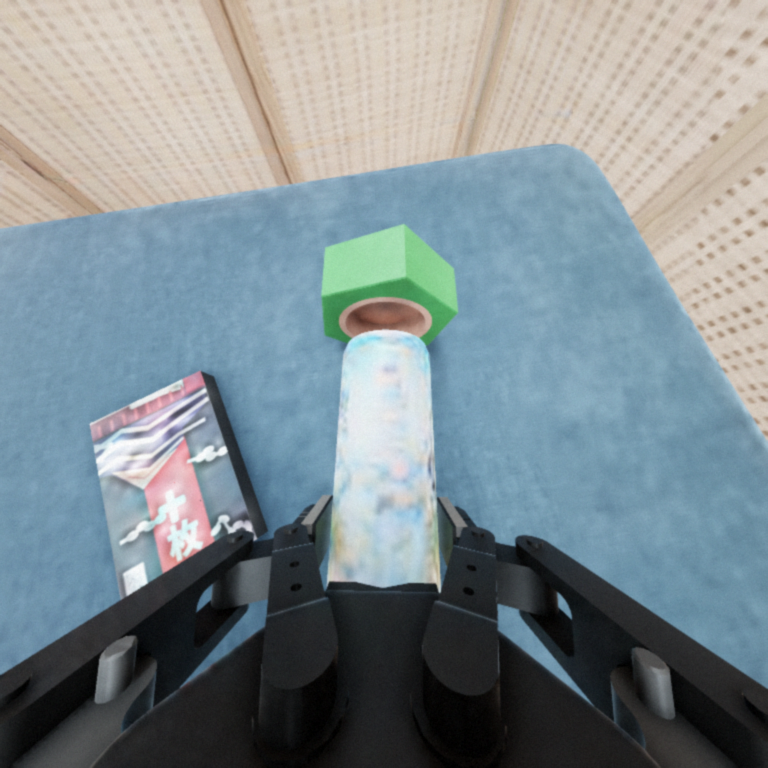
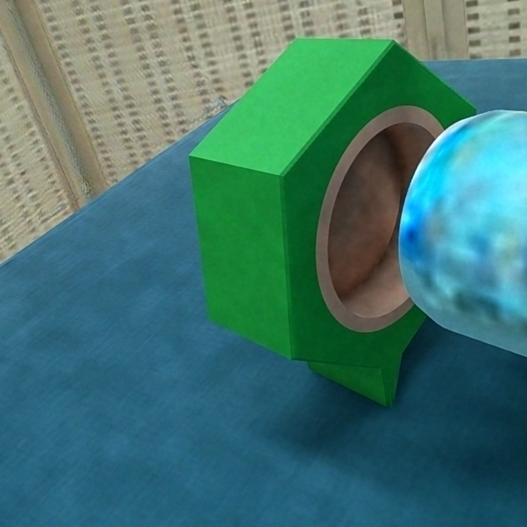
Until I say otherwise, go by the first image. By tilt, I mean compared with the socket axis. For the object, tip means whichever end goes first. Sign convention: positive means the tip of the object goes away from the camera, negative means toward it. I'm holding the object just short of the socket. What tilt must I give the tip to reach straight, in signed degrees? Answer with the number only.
-1.8

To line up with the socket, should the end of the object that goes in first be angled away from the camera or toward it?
toward

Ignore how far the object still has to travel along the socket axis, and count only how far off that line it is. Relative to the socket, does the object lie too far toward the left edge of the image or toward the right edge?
It lies too far toward the right edge.

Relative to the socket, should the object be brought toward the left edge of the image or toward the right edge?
It should be brought toward the left edge.

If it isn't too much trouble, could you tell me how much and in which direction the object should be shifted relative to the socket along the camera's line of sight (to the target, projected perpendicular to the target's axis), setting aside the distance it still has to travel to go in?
5.9 mm away from the camera

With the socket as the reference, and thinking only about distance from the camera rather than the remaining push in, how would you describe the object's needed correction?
Further from the camera

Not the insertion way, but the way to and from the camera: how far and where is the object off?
5.9 mm too close to the camera
